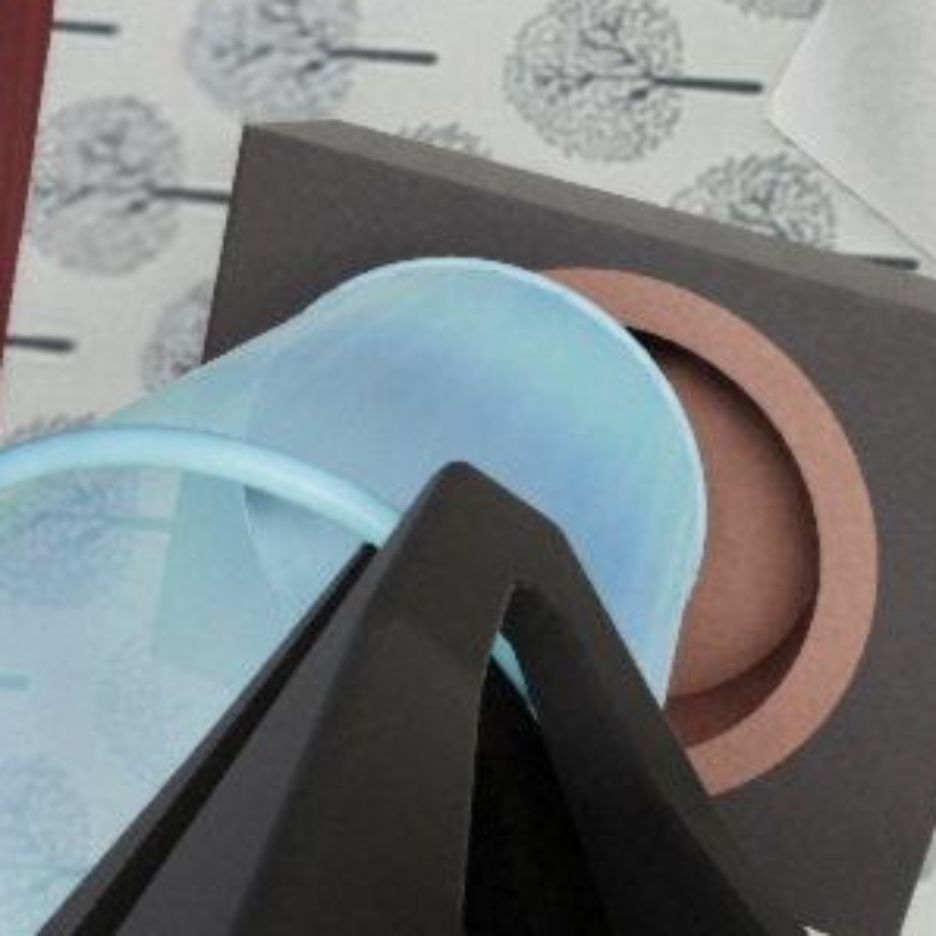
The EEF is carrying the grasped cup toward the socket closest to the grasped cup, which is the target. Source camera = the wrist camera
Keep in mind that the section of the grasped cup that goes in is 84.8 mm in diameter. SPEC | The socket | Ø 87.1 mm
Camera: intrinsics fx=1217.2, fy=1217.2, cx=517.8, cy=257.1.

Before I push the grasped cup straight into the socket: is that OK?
No. Tilt the grasped cup's tail end 3° to the left and 4° toward the top of the picture, pivoting on its leading end. Shift the grasped cup 16.4 mm to the right and 16.3 mm toward the bottom of the picture. Then push it straight in.
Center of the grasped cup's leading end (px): (464, 492)
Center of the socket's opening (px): (587, 543)
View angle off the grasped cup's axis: 28°
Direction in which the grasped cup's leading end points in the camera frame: [0.24, -0.20, 0.95]
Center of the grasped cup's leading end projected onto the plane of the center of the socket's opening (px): (506, 454)
